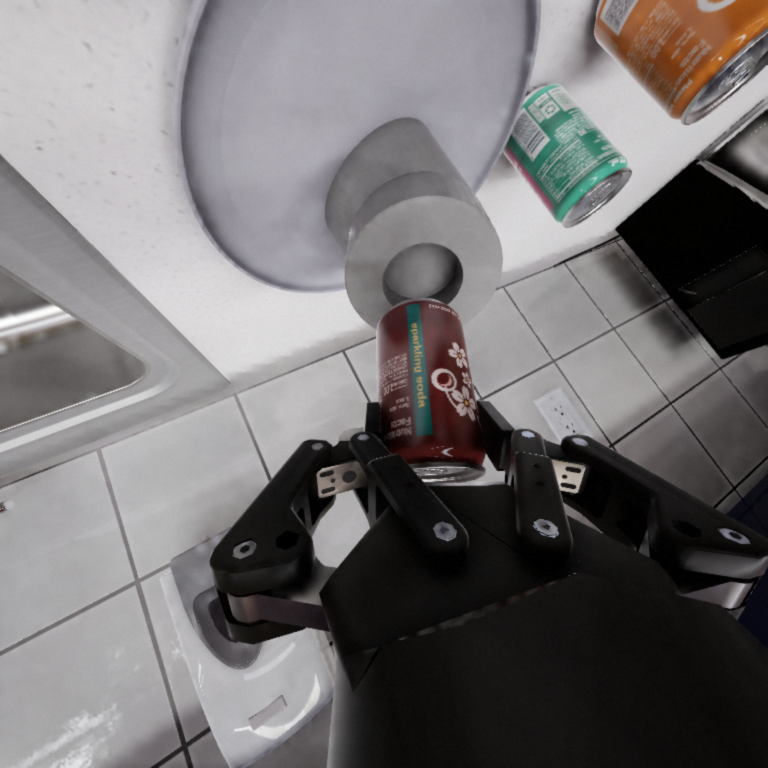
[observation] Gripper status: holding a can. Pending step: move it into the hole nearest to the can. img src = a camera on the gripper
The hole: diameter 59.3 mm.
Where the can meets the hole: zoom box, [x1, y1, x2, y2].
[270, 130, 690, 550]
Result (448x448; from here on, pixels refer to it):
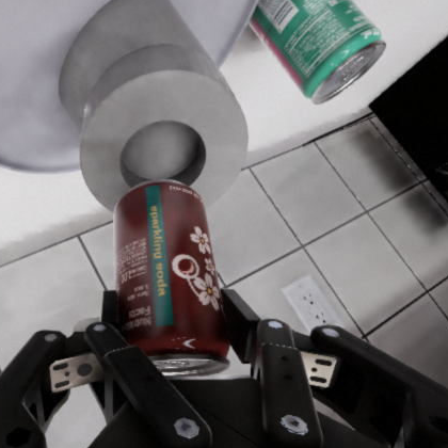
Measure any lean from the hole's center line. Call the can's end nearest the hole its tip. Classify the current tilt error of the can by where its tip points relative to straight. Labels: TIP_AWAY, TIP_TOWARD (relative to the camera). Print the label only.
TIP_TOWARD
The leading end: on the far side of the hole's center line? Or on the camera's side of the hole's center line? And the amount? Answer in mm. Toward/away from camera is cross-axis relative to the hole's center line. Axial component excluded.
far side, 6.9 mm
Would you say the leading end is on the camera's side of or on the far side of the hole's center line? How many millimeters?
far side, 6.9 mm
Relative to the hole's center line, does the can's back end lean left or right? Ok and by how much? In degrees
left, 2°
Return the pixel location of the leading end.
[157, 203]
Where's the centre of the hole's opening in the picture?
[162, 163]
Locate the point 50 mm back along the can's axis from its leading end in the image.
[163, 272]
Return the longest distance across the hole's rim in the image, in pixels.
88 px
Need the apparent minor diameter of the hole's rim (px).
74 px
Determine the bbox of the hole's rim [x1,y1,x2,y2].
[119, 120, 205, 197]
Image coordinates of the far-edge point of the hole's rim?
[167, 196]
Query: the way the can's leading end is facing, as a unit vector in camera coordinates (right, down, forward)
[-0.02, -0.89, 0.46]
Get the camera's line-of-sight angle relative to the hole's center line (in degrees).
34°
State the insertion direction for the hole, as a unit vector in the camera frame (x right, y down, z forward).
[-0.02, -0.79, 0.62]
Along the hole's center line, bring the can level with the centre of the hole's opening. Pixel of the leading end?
[153, 173]
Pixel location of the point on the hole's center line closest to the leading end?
[167, 193]
